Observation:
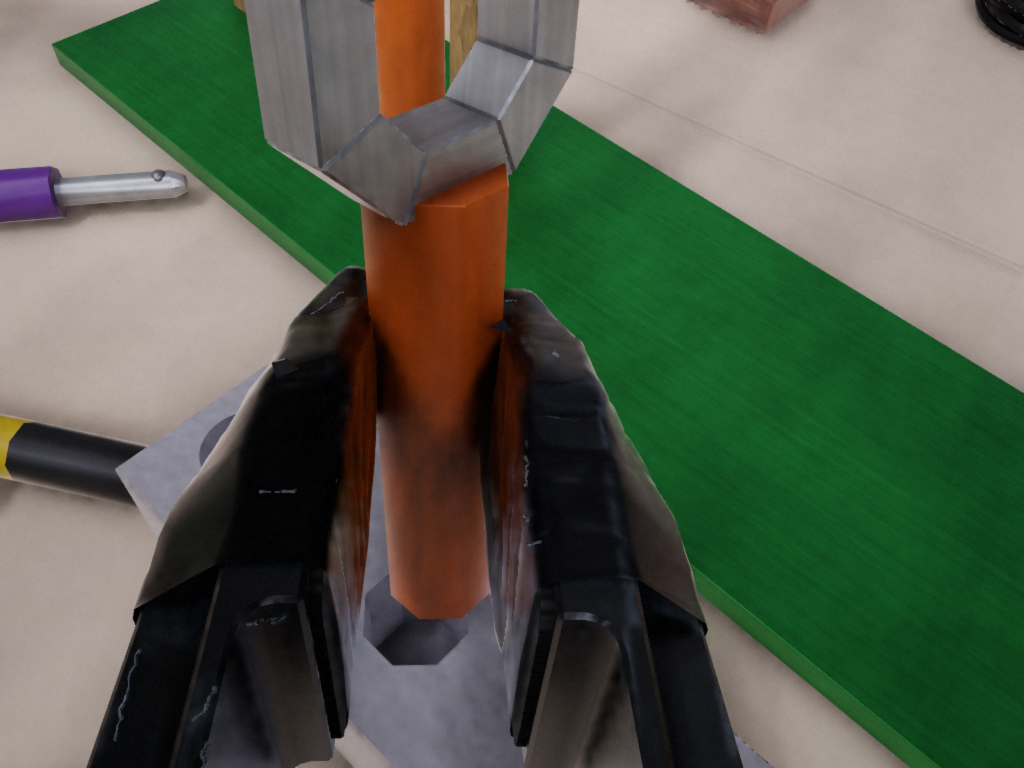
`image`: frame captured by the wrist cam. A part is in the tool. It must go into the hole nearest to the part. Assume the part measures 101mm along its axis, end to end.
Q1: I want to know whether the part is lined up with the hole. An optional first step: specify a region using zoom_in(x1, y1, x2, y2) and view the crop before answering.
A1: zoom_in(210, 328, 650, 768)
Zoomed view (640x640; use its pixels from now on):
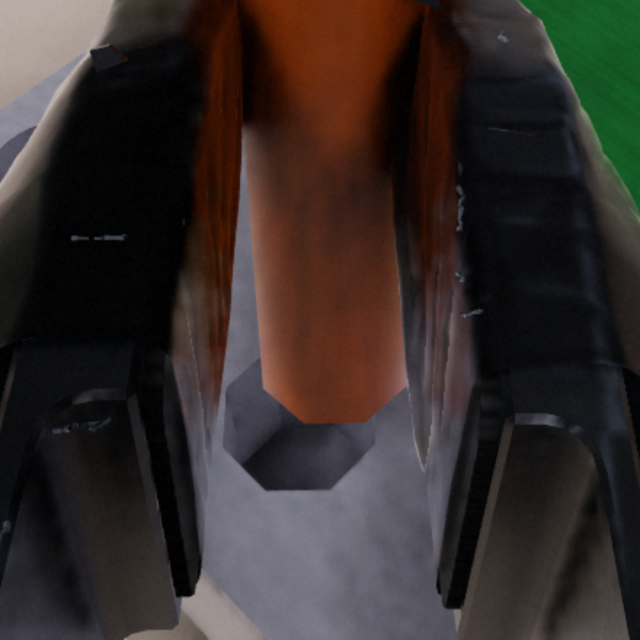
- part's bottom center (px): (335, 364)
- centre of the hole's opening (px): (299, 415)
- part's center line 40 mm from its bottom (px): (331, 79)
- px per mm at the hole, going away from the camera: 8.1
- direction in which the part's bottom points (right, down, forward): [-0.05, 0.76, 0.65]
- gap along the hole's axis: 18.2 mm
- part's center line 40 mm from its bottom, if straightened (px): (331, 161)
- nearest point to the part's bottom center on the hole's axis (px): (294, 351)
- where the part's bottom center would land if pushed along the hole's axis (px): (337, 427)
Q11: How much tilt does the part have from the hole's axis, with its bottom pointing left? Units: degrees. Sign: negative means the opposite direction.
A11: +0.8
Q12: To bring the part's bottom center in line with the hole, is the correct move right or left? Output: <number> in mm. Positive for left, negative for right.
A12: +4.3
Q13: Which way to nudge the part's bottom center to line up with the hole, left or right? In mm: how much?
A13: left, 4.3 mm
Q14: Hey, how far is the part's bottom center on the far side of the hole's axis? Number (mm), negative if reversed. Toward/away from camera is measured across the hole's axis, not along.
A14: -1.9
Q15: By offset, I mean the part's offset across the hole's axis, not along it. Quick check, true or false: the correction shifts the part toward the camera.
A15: False
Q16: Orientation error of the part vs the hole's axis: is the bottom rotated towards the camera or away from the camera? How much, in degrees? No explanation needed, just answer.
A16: towards, 12.9 deg
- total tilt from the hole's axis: 12.9 deg
